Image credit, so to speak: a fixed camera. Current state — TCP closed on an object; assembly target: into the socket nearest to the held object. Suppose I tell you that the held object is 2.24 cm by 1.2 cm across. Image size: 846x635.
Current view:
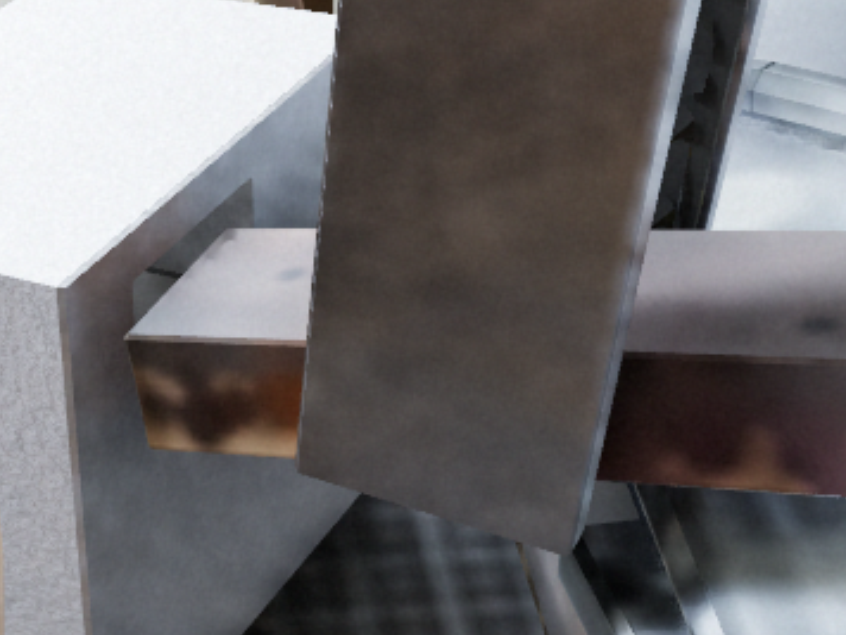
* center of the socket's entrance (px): (197, 288)
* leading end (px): (187, 336)
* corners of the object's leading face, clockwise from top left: (224, 226), (245, 336), (147, 451), (121, 335)
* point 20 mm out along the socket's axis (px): (389, 330)
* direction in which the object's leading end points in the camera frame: [-0.83, -0.07, 0.55]
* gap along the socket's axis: 3.0 mm
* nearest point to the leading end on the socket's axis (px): (224, 294)
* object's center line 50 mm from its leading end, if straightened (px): (727, 464)
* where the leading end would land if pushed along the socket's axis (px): (159, 329)

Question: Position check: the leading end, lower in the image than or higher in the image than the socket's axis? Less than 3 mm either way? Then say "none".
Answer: lower

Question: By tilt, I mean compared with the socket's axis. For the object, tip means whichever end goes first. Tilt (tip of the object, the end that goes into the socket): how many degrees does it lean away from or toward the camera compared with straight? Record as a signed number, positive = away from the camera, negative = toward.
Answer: 2°

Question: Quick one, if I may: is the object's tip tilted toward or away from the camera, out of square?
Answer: Away

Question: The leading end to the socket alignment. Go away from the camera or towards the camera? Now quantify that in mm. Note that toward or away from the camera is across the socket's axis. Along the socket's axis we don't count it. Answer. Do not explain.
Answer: away, 5.9 mm

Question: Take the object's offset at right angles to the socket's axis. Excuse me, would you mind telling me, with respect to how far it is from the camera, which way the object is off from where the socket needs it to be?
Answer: Too near the camera

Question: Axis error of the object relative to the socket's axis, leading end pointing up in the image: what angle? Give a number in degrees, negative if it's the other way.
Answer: -10

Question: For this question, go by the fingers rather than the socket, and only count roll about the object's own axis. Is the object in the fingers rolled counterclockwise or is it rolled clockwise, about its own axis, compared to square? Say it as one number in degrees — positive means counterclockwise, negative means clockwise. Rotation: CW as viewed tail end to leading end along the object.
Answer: 0

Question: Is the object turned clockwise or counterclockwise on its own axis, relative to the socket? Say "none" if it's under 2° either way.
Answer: none
